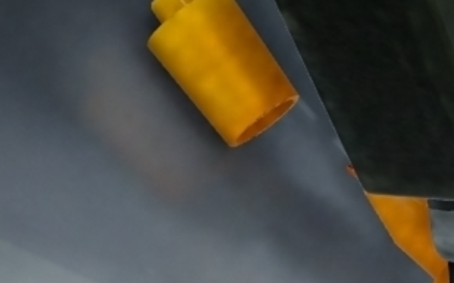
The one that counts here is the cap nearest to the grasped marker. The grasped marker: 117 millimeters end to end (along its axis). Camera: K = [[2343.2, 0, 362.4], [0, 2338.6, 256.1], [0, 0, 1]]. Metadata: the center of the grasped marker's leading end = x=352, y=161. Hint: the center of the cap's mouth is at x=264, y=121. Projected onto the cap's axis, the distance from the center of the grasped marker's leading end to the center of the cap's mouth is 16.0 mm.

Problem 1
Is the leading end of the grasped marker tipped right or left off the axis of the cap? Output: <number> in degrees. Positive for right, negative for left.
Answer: -12
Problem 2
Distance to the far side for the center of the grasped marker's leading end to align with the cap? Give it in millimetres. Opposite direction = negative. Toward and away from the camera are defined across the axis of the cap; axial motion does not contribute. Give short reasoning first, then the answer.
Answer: Leading end at x=352, y=161, cap at x=264, y=121
Gap along the axis ≈ 16.0 mm
Pushed straight in, it lands at x=301, y=92
Its miss has a component of 1.3 px to the near side
Scale that way ≈ 0.87 px/mm
Offset = 1.3 / 0.87 = 1.5 mm
Answer: 1.5
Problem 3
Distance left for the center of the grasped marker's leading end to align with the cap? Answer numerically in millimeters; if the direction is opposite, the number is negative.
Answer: 8.7
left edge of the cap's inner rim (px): x=235, y=143
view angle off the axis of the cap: 81 deg
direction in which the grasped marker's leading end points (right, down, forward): [-0.75, -0.65, 0.09]
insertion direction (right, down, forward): [-0.59, -0.80, 0.09]
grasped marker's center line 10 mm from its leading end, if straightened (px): x=385, y=204
